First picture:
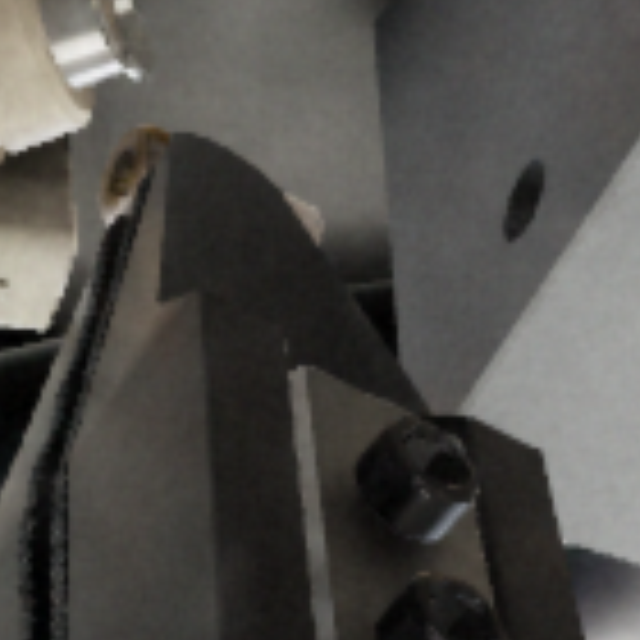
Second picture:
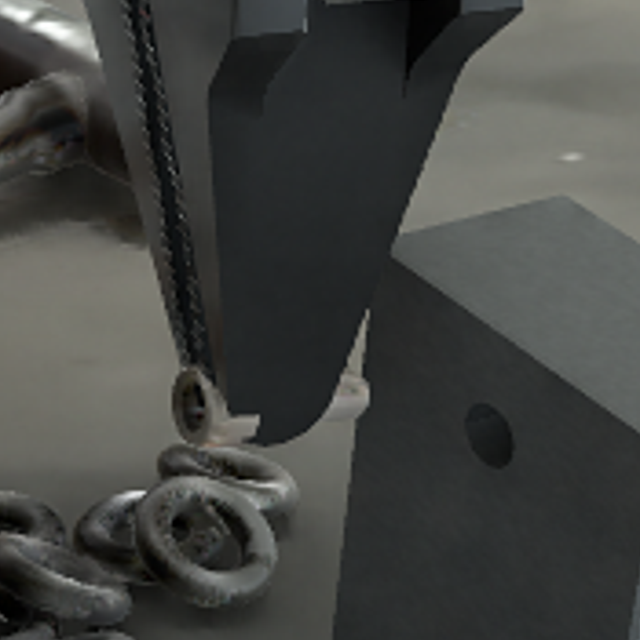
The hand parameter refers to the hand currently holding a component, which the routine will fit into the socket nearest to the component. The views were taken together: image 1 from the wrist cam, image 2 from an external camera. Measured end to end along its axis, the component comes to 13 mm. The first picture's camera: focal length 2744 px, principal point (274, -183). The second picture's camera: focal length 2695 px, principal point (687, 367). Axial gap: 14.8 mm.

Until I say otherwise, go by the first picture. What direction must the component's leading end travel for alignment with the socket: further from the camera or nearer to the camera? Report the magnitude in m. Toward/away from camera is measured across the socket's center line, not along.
0.0061 m further
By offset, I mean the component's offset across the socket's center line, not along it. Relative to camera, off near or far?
Near
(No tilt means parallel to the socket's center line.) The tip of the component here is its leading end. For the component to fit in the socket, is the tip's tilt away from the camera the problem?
Yes
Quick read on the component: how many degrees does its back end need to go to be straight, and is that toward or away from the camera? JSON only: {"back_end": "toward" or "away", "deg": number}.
{"back_end": "away", "deg": 10.4}
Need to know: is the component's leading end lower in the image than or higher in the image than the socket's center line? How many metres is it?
0.0068 m lower
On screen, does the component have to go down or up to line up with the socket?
Up
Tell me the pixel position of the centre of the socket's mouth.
(524, 199)
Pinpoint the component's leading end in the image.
(310, 239)
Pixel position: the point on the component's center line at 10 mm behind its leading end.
(171, 190)
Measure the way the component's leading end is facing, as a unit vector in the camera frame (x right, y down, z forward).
[0.84, 0.36, 0.40]
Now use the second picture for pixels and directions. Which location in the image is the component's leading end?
(359, 393)
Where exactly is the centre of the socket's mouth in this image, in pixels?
(489, 435)
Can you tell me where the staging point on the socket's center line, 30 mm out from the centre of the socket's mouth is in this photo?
(152, 541)
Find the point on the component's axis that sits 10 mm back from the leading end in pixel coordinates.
(235, 402)
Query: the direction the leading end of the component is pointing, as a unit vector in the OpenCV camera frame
[0.77, -0.05, 0.63]
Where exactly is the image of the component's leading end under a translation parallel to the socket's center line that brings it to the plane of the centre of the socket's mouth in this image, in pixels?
(519, 346)
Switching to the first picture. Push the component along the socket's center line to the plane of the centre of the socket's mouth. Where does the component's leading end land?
(523, 313)
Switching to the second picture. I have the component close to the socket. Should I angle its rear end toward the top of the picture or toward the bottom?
Bottom
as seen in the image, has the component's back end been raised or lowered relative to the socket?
it's been raised.
